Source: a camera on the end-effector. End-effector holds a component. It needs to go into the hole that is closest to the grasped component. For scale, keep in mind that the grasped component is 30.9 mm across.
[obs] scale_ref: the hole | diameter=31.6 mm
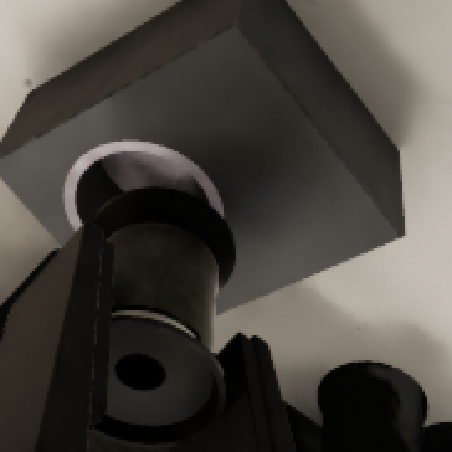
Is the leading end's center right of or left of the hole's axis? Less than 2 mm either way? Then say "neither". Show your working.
Leading end at [161, 246], hole at [142, 209]
Gap along the axis ≈ 14.1 mm
Pushed straight in, it lands at [174, 201]
Its miss has a component of 28.2 px right
Scale that way ≈ 4.47 px/mm
Offset = 28.2 / 4.47 = 6.3 mm
So: right
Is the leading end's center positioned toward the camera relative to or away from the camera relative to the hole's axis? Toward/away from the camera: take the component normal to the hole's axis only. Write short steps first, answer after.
Leading end at [161, 246], hole at [142, 209]
Gap along the axis ≈ 14.1 mm
Pushed straight in, it lands at [174, 201]
Its miss has a component of 17.0 px toward the camera
Scale that way ≈ 3.48 px/mm
Offset = 17.0 / 3.48 = 4.9 mm
So: toward
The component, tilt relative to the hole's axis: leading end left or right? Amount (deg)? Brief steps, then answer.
Leading end at [161, 246]
30 mm back along its center line: [141, 367]
If it were straight, that would be at [129, 364]
The difference has a component of 11.6 px right
At about 5.62 px/mm, that's 11.6 / 5.62 = 2.1 mm
Its rear end leans asin(2.1 / 30) = 4° that way, so its leading end points left
So: left, 4°
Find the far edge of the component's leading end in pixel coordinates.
[146, 298]
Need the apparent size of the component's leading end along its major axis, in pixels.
148 px
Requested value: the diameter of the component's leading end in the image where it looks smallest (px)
113 px
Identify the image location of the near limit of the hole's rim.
[157, 155]
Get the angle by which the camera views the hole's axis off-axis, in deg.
42°
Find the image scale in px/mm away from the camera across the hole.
3.4
